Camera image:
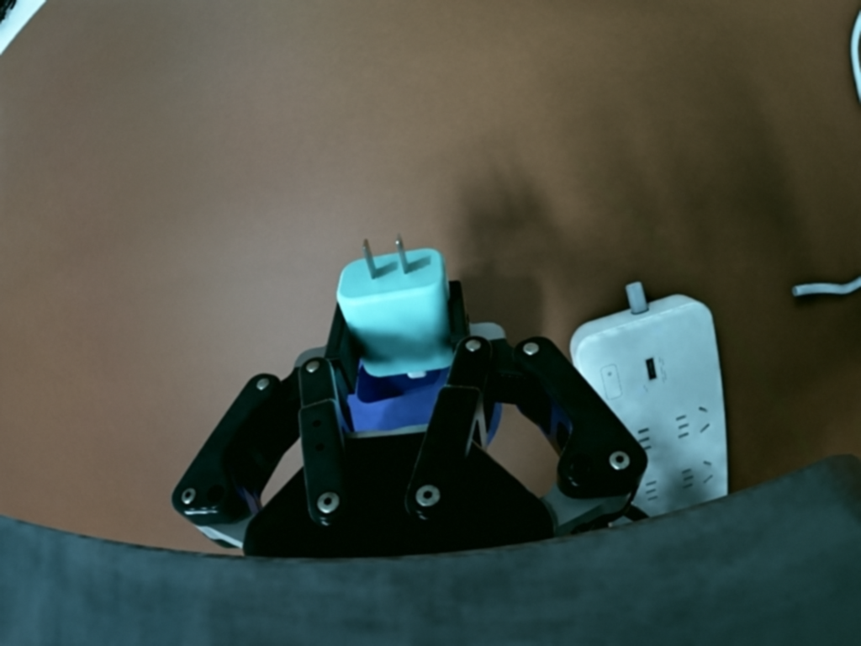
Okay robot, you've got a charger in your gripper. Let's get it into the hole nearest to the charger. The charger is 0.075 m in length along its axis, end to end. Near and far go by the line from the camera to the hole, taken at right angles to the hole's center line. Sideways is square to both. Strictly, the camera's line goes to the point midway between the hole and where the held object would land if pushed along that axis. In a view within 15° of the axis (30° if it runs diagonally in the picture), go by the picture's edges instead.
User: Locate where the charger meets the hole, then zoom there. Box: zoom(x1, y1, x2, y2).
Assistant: zoom(260, 150, 540, 430)
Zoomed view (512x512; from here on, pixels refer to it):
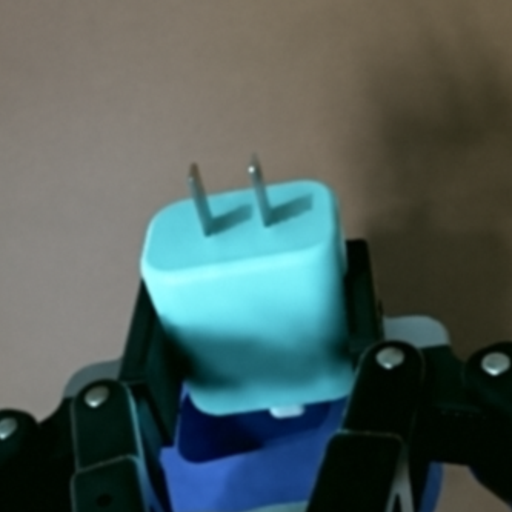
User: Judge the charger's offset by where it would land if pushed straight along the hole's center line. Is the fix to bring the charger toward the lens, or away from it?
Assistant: Away from the lens, 10.5 mm.
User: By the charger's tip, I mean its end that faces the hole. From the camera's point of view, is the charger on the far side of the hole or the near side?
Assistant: The near side
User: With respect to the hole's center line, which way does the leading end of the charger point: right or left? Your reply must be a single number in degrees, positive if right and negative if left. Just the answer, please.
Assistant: -10
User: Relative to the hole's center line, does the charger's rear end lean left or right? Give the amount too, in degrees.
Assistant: Right, 10°
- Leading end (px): x=289, y=410
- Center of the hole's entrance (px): x=251, y=406
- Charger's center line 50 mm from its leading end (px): x=248, y=259
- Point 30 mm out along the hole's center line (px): x=203, y=331
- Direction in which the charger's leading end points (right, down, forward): [0.16, 0.74, 0.66]
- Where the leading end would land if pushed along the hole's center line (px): x=291, y=414
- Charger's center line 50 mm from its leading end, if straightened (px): x=207, y=272
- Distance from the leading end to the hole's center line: 13.2 mm
